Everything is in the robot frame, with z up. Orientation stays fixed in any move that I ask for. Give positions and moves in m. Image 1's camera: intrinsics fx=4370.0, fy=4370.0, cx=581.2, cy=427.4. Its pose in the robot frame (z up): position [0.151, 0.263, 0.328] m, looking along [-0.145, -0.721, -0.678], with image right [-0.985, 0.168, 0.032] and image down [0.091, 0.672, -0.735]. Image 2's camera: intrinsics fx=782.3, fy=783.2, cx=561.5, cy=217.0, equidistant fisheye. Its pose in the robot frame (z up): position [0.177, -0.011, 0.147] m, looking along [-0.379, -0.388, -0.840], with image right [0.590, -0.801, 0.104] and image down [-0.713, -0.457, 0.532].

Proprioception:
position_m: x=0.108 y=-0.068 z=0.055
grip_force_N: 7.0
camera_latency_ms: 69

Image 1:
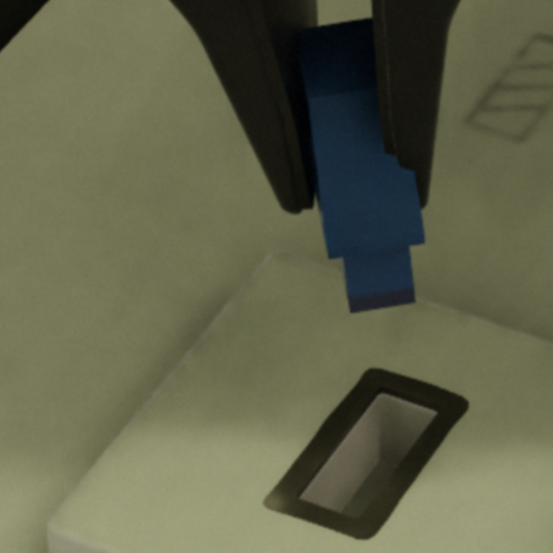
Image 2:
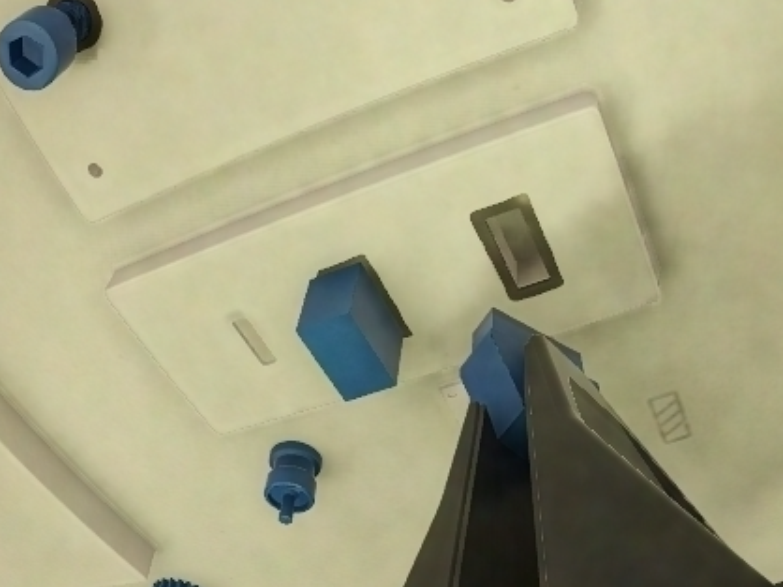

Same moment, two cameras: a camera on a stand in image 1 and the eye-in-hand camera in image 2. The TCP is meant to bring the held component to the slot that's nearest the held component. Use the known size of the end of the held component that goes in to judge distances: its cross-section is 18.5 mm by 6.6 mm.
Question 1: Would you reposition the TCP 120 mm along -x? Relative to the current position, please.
x=-0.120 y=0.000 z=0.000

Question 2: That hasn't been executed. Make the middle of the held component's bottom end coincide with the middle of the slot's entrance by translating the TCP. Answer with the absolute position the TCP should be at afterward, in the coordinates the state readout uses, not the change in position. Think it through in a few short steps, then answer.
Now at x=0.108 y=-0.068 z=0.055
Move by x=0.000 y=0.000 z=-0.029
x: 0.108 + 0.000 = 0.108
y: -0.068 + 0.000 = -0.068
z: 0.055 - 0.029 = 0.026
=> x=0.108 y=-0.068 z=0.026
